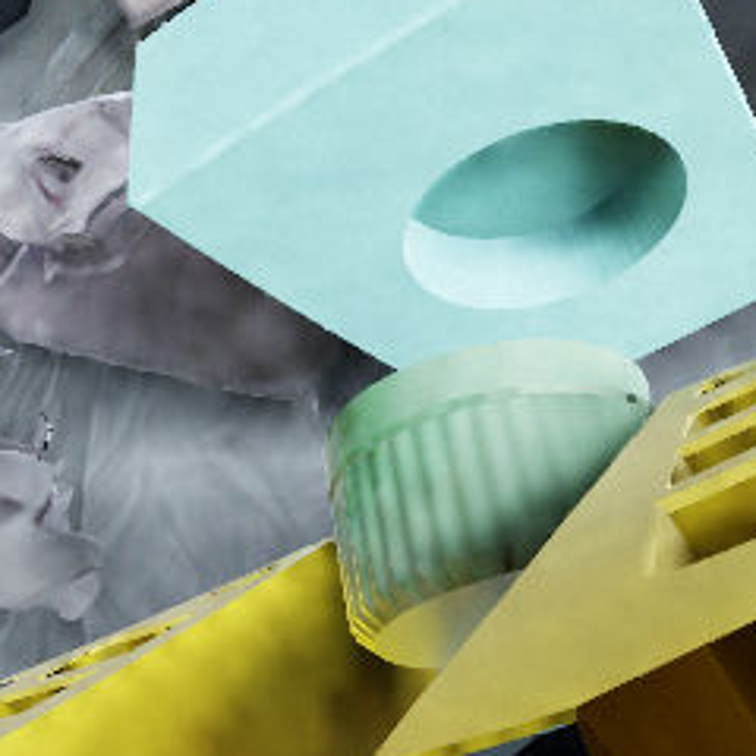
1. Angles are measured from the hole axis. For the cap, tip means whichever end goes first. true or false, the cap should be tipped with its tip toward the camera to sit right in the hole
true
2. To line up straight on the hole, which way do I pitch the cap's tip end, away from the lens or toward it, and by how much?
Toward the lens, 4°
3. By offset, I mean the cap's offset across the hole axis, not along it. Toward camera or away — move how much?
4 mm away from the camera.
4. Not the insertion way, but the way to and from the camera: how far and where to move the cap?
4 mm farther from the camera
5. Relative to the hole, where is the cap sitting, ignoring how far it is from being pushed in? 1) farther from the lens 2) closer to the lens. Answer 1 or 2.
2
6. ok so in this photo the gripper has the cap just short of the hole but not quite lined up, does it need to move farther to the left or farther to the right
farther to the right
